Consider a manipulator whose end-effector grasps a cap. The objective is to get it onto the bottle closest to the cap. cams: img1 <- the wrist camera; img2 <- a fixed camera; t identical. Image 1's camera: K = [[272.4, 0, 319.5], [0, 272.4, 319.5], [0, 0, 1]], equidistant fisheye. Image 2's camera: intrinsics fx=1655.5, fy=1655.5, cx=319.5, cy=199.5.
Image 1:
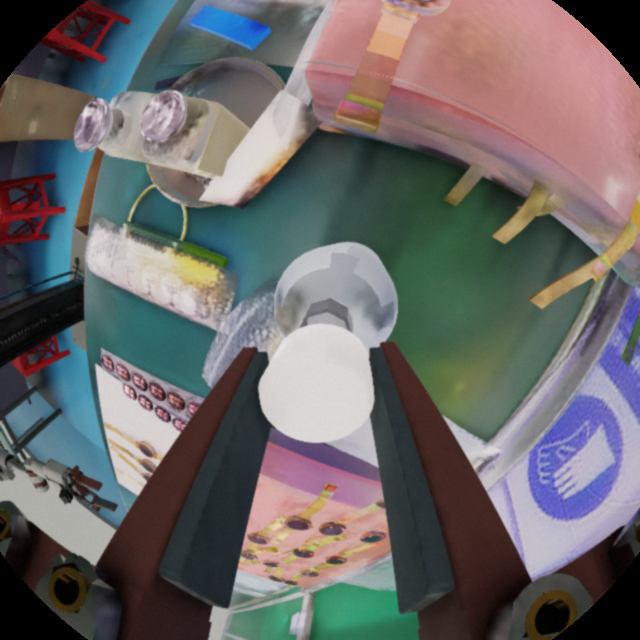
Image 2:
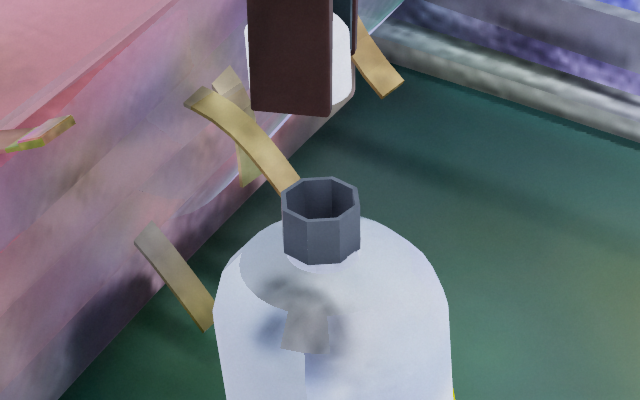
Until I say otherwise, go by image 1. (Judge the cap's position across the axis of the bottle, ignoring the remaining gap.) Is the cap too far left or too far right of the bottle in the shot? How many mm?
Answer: Right, 1.1 mm
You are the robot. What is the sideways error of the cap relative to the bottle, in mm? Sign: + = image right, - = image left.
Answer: +1.1 mm
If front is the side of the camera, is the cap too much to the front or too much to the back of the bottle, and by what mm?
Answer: Too much to the front, 5.6 mm.
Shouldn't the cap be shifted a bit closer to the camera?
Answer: No
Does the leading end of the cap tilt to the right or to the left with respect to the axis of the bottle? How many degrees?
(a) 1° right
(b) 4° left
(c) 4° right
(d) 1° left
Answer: b
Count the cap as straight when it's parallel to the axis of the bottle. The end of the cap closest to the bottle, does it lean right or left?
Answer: It leans left.
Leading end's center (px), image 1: (321, 367)
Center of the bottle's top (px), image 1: (325, 335)
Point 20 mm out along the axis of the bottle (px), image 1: (320, 358)
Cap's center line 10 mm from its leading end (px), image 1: (320, 388)
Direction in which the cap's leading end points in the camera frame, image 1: [0.04, -0.37, 0.93]
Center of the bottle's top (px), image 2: (319, 198)
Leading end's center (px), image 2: (300, 85)
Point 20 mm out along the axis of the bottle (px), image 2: (318, 139)
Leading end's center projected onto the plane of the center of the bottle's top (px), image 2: (303, 192)
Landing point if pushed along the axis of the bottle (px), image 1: (330, 323)
